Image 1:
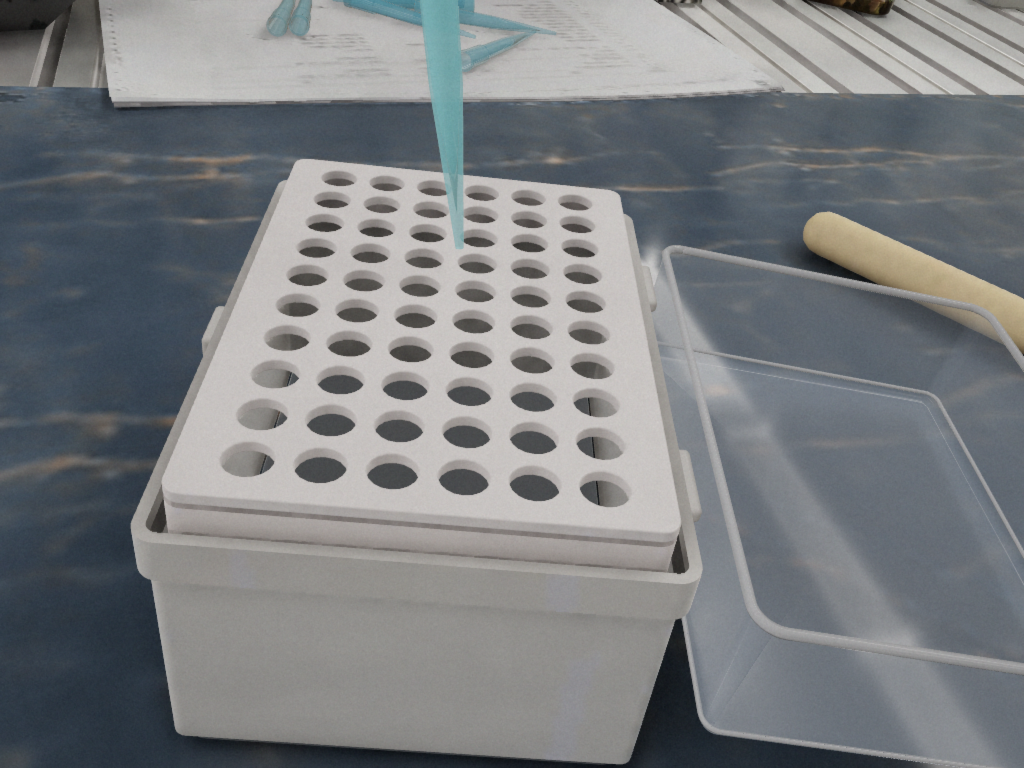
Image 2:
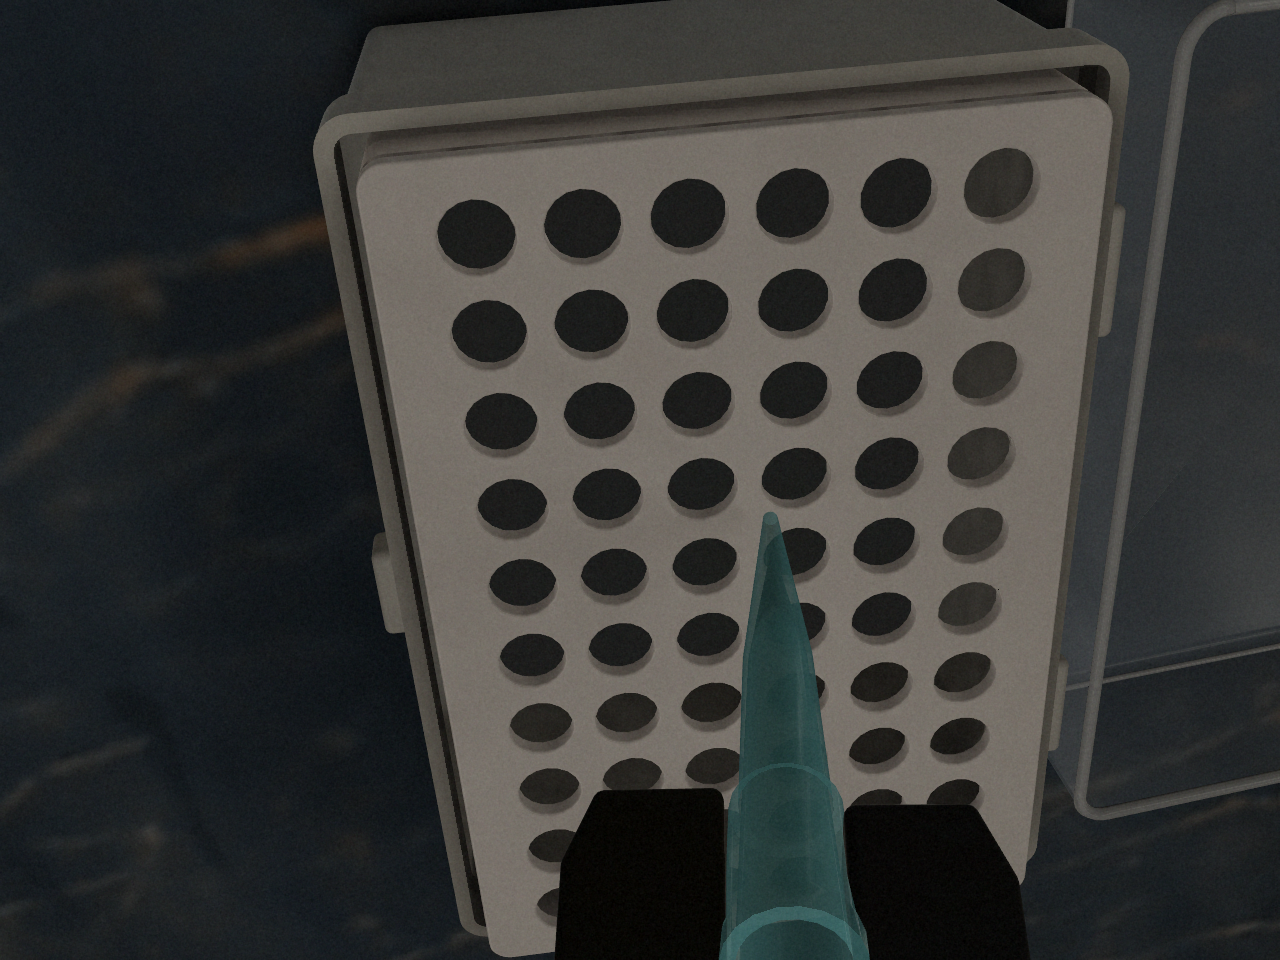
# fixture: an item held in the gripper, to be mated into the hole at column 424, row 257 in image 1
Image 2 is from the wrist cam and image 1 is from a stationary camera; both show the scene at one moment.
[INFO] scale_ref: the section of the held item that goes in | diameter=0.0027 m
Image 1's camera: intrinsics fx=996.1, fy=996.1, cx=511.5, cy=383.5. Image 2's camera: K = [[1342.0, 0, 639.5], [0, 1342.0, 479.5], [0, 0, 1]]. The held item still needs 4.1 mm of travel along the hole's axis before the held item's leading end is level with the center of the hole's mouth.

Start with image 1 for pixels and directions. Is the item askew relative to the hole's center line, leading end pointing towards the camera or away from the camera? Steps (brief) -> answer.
If it were straight, the item would be seen about 61° from end-on
It's seen about 70° from end-on
Its rear end leans 70 - 61 = 9° away from the camera, so its leading end points towards the camera
Answer: Towards

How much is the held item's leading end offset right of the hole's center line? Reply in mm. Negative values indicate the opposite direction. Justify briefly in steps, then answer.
Leading end at (459, 248), hole at (424, 257)
Gap along the axis ≈ 4.1 mm
Pushed straight in, it lands at (457, 266)
Its miss has a component of 34.3 px right
Scale that way ≈ 5.08 px/mm
Offset = 34.3 / 5.08 = 6.8 mm
Answer: 6.8

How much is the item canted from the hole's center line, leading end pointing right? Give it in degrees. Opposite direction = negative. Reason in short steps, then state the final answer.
Leading end at (459, 248)
30 mm back along its center line: (446, 90)
If it were straight, that would be at (473, 99)
The difference has a component of 26.9 px left
At about 5.62 px/mm, that's 26.9 / 5.62 = 4.8 mm
Its rear end leans asin(4.8 / 30) = 9° that way, so its leading end points right
Answer: 9

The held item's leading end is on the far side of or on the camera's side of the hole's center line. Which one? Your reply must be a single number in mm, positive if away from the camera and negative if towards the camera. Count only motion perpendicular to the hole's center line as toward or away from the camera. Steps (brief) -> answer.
Image 1: leading end at (459, 248), hole at (424, 257)
Image 2: leading end at (770, 518), hole at (702, 489)
Let g be the gap along the axis, d the offset away from image 1's camera, and s the offset to the right in image 1
s ≈ 6.8 mm
In image 1 it looks 2.4 mm out along the axis: 0.87 g + 0.5 d - 0.01 s = 2.4
In image 2 it looks 5.1 mm out along the axis: 0.53 g - 0.84 d + 0.15 s = 5.1
Solving: g = 4.1 mm, d = -2.3 mm
Answer: -2.3
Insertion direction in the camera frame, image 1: [-0.11, 0.80, 0.60]
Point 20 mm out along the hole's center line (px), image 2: (732, 592)
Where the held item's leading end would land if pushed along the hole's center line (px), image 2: (763, 498)
